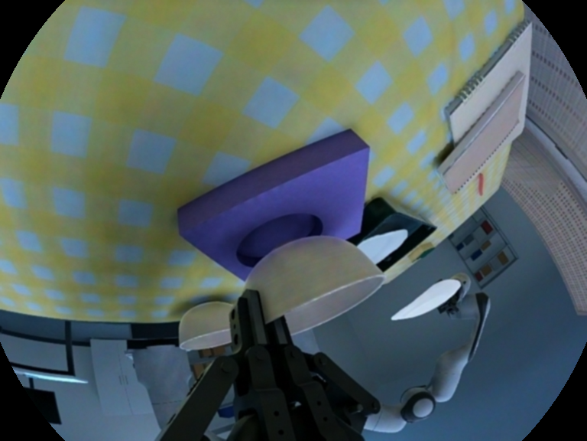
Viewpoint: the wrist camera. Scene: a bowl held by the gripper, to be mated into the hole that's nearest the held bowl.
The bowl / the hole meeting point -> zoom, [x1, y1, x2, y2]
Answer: [160, 140, 370, 350]
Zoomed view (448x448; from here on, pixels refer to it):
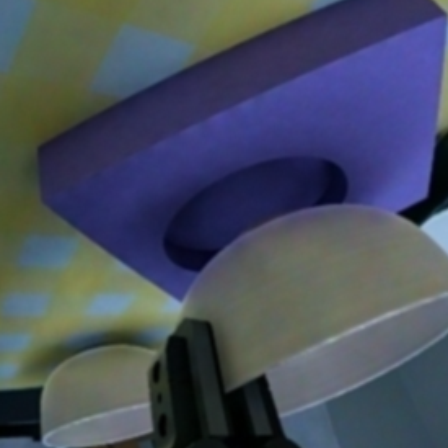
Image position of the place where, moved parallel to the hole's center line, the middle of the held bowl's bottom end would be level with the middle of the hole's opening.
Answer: [266, 214]
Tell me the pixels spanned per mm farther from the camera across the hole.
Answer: 1.1
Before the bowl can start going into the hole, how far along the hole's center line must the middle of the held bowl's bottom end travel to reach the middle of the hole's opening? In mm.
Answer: 15 mm
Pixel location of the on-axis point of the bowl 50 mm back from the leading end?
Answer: [329, 353]
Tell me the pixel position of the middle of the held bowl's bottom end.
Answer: [279, 243]
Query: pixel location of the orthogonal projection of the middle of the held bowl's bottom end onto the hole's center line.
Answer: [271, 251]
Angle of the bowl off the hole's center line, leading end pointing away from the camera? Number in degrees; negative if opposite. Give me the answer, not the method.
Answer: 2
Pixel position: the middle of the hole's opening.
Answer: [259, 222]
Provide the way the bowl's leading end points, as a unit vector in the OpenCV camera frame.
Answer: [-0.37, -0.74, 0.56]
